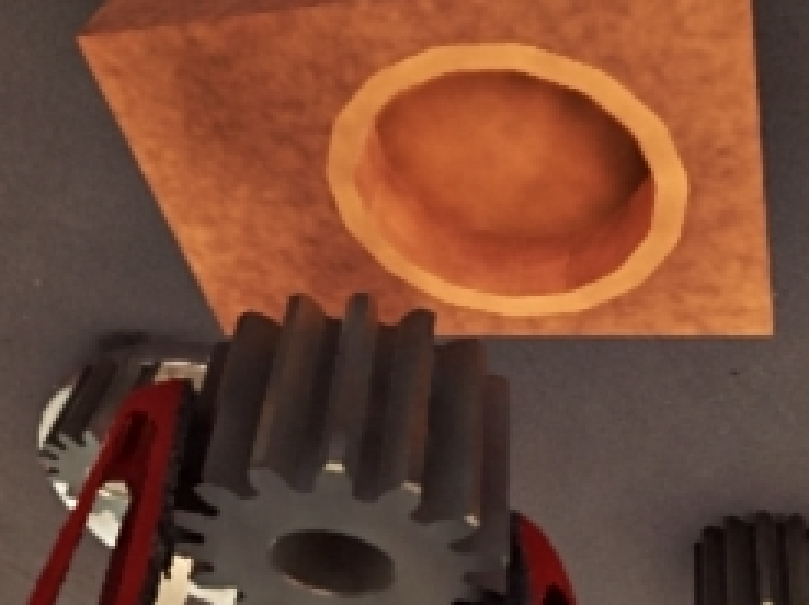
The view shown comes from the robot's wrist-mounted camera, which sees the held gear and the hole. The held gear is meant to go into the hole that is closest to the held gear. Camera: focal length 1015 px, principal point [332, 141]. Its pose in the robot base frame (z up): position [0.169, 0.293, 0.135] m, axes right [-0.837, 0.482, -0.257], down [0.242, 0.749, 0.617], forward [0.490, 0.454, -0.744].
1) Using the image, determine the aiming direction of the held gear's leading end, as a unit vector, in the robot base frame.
[0.09, -0.07, -0.99]

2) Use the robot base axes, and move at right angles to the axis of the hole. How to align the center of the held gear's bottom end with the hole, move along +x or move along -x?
-x

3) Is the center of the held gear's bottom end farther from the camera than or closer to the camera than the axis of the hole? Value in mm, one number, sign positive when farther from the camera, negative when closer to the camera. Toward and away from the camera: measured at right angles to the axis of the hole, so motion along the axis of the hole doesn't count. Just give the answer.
9.4

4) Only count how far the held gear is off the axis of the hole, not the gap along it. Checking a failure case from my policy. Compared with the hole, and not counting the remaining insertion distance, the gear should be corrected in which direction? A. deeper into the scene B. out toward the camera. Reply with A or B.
B

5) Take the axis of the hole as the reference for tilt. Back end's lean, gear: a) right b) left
a

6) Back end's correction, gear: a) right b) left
b

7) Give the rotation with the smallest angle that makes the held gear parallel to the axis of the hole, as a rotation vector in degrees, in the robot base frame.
[4, 5, 0]

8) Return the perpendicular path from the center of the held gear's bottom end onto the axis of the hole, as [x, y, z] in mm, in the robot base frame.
[-16.0, 0.0, 0.0]
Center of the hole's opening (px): [499, 192]
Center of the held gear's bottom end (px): [358, 391]
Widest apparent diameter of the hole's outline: 305 px
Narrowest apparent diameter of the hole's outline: 224 px
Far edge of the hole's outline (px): [470, 291]
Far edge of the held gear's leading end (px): [341, 473]
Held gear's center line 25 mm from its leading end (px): [332, 562]
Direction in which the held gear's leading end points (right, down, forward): [0.15, -0.64, 0.76]
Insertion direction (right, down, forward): [0.26, -0.62, 0.74]
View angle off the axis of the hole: 42°
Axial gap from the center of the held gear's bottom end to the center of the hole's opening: 37.2 mm
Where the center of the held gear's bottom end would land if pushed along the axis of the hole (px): [411, 213]
